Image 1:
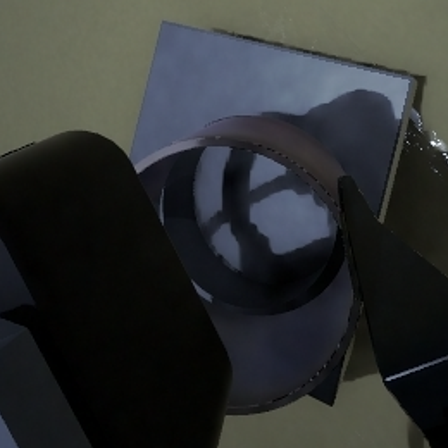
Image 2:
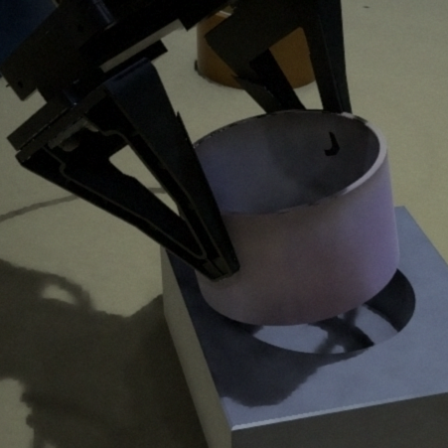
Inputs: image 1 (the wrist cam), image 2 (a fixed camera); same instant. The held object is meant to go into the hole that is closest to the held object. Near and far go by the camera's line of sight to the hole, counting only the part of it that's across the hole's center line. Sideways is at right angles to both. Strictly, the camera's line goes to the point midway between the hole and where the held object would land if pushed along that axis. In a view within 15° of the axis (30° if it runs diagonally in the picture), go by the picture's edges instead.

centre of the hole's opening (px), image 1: (244,210)
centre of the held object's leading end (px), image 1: (252,219)
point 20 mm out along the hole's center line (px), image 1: (224,220)
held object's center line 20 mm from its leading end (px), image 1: (240,239)
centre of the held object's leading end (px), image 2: (299,264)
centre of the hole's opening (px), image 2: (318,292)
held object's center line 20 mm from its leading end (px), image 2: (290,222)
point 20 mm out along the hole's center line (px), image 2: (321,252)
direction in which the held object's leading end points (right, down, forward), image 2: [0.13, 0.76, 0.64]
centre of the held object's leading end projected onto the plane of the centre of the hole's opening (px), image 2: (297,301)
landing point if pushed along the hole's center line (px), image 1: (268,209)
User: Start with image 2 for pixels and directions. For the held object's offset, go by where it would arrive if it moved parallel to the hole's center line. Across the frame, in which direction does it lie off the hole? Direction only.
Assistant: left
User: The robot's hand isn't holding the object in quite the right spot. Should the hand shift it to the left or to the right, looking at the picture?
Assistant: It should shift it to the right.
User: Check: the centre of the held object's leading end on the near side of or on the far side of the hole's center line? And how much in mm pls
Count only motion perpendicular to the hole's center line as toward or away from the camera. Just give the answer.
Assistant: 7.1 mm to the near side
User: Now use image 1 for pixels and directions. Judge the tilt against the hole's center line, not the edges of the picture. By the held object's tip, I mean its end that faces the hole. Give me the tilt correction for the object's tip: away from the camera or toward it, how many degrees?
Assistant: Toward the camera, 5°
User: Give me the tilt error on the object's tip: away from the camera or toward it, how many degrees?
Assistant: Away from the camera, 5°
